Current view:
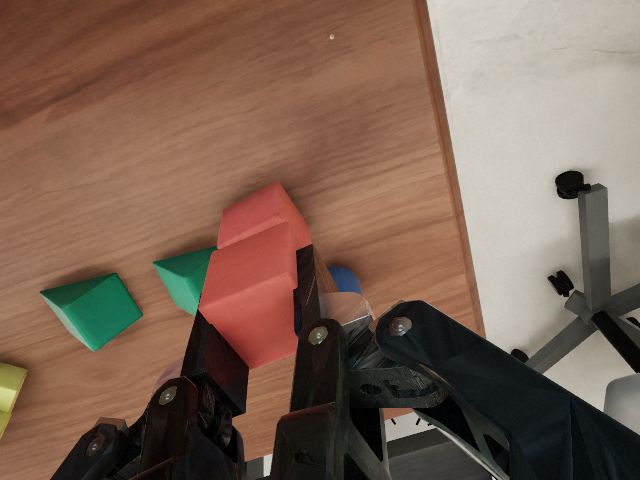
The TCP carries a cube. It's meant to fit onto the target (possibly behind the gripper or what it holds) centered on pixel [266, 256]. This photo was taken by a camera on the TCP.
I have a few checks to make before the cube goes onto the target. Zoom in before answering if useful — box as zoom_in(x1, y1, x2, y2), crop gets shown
zoom_in(130, 120, 390, 380)
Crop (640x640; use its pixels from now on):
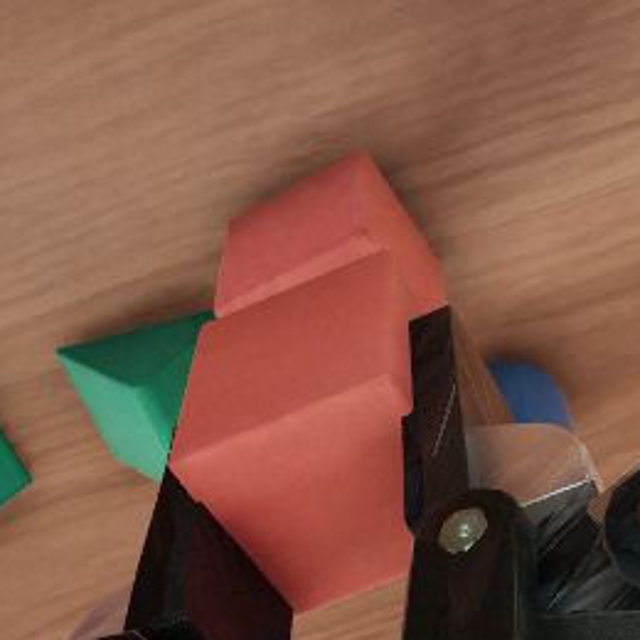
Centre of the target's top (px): [336, 336]
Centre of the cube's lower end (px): [341, 364]
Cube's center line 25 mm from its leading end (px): [339, 484]
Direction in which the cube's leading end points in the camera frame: [-0.09, -0.54, 0.84]
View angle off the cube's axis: 36.0°
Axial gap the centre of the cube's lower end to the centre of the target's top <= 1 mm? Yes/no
No
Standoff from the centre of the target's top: 23.6 mm
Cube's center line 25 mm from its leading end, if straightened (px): [342, 486]
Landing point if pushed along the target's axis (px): [341, 275]
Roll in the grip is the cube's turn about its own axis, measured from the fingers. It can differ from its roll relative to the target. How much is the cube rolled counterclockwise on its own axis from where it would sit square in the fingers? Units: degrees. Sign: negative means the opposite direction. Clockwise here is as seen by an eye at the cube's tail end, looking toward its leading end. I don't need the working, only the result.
-1.9
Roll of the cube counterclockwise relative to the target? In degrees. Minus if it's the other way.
-5.2
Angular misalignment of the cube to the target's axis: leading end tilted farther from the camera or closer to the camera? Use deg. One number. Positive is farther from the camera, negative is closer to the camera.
+0.8
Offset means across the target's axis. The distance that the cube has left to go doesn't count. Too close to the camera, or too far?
Too close.
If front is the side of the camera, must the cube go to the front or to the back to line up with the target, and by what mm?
To the back, 11.9 mm.
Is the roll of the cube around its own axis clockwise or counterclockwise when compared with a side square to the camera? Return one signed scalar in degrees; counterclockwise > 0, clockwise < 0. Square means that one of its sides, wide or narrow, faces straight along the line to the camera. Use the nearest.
+27.3
